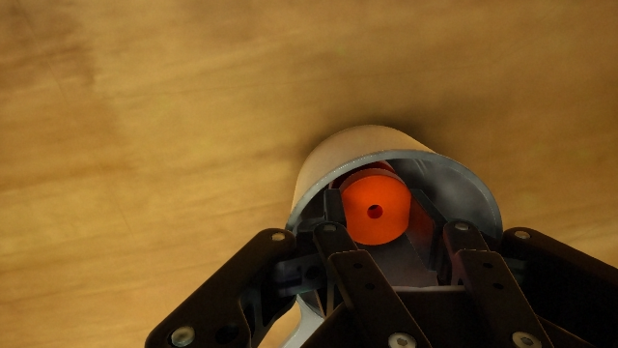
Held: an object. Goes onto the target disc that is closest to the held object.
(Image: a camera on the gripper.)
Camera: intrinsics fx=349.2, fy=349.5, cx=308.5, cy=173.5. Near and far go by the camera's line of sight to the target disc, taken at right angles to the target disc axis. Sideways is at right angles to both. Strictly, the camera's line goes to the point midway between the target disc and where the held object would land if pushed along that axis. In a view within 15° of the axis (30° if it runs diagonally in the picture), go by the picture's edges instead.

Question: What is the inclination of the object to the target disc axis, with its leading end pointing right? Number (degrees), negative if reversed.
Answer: 1
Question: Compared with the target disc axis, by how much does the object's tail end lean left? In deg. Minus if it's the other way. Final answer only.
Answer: 1
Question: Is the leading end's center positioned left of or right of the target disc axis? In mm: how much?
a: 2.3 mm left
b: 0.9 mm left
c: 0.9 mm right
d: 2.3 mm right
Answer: c
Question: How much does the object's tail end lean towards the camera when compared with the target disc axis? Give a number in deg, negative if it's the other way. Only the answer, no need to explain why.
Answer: 3
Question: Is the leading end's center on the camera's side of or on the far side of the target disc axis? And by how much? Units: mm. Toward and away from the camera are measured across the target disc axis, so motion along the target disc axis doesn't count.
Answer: Far side, 2.0 mm
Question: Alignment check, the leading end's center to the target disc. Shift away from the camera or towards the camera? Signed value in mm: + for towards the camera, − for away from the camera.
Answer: 2.0
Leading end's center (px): (371, 202)
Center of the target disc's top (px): (366, 195)
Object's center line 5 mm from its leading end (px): (373, 207)
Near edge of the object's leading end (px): (358, 170)
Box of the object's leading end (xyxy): [334, 167, 409, 235]
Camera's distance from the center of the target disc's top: 17.9 cm
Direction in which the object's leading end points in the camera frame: [0.00, -0.35, 0.94]
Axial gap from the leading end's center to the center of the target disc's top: 5.5 mm
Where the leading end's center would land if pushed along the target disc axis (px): (369, 197)
